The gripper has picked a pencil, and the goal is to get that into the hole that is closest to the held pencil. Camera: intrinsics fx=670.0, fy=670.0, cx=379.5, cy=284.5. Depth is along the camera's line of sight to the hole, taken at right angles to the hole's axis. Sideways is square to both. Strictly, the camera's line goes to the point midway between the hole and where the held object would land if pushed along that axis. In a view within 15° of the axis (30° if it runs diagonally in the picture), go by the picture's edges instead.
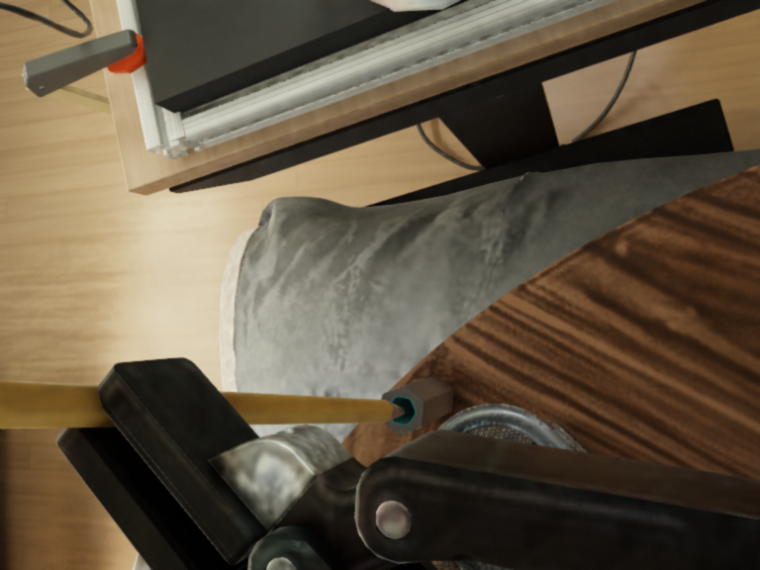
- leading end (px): (405, 411)
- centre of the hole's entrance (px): (401, 410)

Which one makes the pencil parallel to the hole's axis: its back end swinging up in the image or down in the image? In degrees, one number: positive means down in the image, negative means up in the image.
9.4
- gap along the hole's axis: 3.4 mm
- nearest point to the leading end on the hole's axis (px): (398, 411)
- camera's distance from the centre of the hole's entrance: 23.4 cm

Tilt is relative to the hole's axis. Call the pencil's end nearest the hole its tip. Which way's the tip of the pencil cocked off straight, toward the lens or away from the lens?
Toward
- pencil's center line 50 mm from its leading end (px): (329, 410)

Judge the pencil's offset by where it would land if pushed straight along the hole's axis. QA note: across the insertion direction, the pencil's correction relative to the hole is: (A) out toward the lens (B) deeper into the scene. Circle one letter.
B

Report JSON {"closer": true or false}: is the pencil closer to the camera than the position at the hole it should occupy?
{"closer": true}
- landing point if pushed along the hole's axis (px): (408, 410)
